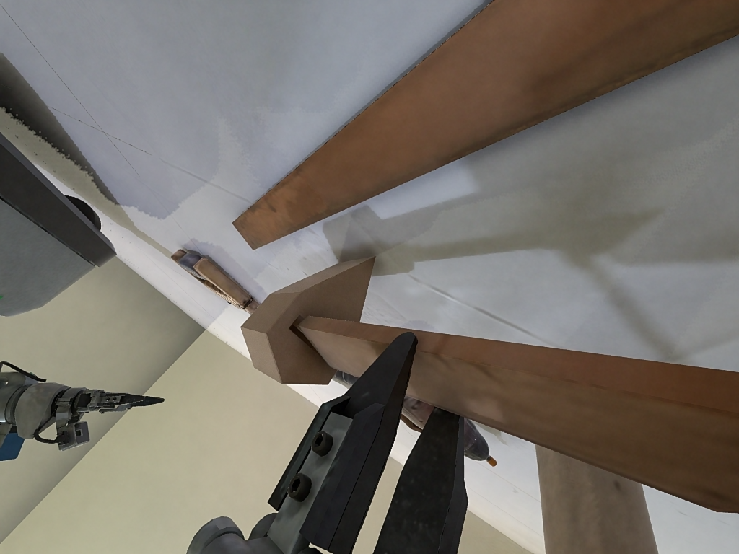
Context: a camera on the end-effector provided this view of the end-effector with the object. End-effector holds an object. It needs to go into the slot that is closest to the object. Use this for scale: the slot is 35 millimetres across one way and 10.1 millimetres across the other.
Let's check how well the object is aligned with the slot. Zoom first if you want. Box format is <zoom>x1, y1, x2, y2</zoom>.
<zoom>300, 210, 560, 470</zoom>
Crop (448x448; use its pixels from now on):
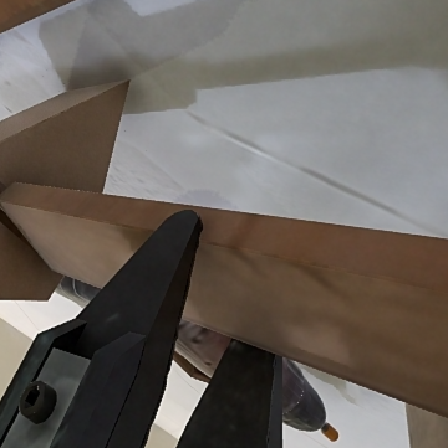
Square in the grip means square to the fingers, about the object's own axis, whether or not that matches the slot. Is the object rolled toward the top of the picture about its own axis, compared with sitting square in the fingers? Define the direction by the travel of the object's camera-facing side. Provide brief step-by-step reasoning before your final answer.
Across its leading end, its midline runs from [22, 236] to [41, 217]
Square in the fingers, that would run from [24, 237] to [39, 215]
So it's rolled about 9° toward the top of the picture
So: Yes
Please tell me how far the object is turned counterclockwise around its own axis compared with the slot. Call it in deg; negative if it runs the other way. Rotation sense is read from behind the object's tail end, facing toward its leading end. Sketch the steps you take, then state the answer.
Across its leading end, its midline runs from [22, 236] to [41, 217]
Matched to the slot, that would run from [24, 237] to [39, 215]
So it's rolled about 9° clockwise
So: -9
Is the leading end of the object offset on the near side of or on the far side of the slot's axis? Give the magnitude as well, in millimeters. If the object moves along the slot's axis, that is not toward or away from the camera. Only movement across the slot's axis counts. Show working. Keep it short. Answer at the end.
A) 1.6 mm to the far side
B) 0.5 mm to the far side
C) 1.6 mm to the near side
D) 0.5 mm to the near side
Leading end at [32, 226], slot at [24, 223]
Gap along the axis ≈ 2.8 mm
Pushed straight in, it lands at [28, 225]
Its miss has a component of 4.0 px to the far side
Scale that way ≈ 2.55 px/mm
Offset = 4.0 / 2.55 = 1.6 mm
So: A
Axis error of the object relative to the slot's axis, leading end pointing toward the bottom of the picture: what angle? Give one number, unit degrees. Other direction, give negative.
-1
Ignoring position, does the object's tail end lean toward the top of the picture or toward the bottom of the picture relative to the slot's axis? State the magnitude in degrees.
Down, 1°
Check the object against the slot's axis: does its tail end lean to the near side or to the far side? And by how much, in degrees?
Far side, 1°
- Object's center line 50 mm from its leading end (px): [124, 250]
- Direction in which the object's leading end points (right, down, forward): [-0.63, 0.04, 0.78]
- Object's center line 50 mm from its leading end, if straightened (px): [121, 247]
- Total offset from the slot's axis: 1.6 mm
